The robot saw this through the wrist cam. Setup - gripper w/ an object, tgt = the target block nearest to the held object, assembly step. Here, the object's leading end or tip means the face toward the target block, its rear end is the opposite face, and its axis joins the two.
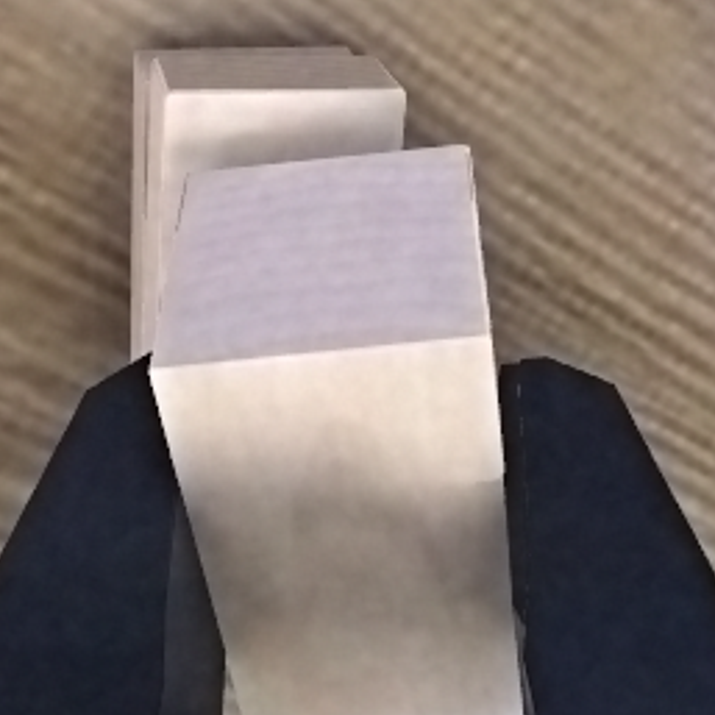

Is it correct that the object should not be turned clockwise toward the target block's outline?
No

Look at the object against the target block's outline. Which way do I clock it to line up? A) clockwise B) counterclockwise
A

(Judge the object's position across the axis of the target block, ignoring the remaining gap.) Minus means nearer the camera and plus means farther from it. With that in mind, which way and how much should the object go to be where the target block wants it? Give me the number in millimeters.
-3 mm

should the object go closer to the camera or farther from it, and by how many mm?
closer to the camera, 3 mm

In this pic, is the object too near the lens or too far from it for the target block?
Too far

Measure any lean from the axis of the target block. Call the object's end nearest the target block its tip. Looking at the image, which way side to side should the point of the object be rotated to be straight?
Left

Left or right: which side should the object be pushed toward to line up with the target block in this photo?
left

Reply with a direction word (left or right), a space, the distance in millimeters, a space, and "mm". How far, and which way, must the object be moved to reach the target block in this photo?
left 7 mm

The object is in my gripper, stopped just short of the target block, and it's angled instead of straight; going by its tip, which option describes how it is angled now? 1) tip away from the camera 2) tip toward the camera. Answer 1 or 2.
2
